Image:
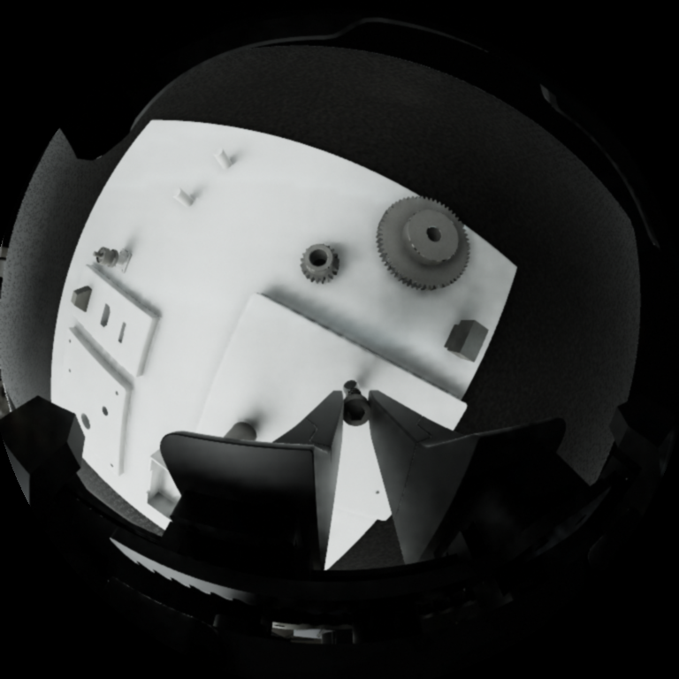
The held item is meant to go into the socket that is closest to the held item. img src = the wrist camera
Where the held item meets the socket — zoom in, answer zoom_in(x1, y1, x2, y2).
zoom_in(310, 340, 410, 440)
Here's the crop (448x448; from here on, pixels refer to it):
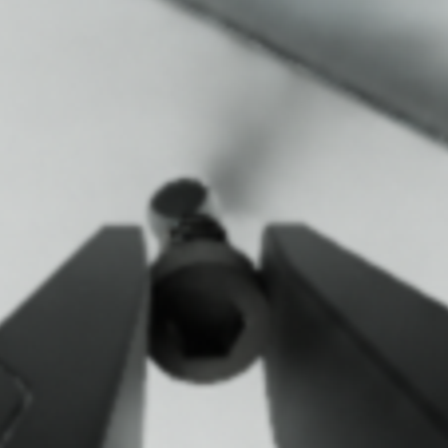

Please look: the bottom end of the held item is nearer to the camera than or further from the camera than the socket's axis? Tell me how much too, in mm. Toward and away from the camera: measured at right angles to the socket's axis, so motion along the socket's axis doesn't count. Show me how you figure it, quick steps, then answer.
Leading end at (194, 244), socket at (184, 214)
Gap along the axis ≈ 7.4 mm
Pushed straight in, it lands at (188, 227)
Its miss has a component of 14.1 px further from the camera
Scale that way ≈ 7.58 px/mm
Offset = 14.1 / 7.58 = 1.9 mm
=> 1.9 mm further

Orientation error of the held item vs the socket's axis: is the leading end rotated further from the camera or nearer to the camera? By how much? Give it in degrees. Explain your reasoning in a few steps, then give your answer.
Leading end at (194, 244)
20 mm back along its center line: (201, 297)
If it were straight, that would be at (211, 301)
The difference has a component of 6.6 px nearer to the camera
At about 9.11 px/mm, that's 6.6 / 9.11 = 0.7 mm
Its tail end leans asin(0.7 / 20) = 2° that way, so its leading end points further from the camera
=> 2° further

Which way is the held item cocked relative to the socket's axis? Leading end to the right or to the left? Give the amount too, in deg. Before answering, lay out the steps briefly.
Leading end at (194, 244)
20 mm back along its center line: (201, 297)
If it were straight, that would be at (211, 301)
The difference has a component of 8.2 px to the left
At about 9.88 px/mm, that's 8.2 / 9.88 = 0.8 mm
Its tail end leans asin(0.8 / 20) = 2° that way, so its leading end points to the right
=> 2° right
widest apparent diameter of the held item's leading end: 69 px
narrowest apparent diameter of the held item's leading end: 65 px
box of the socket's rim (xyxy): [148, 179, 219, 248]
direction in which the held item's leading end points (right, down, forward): [0.02, -0.05, 1.00]
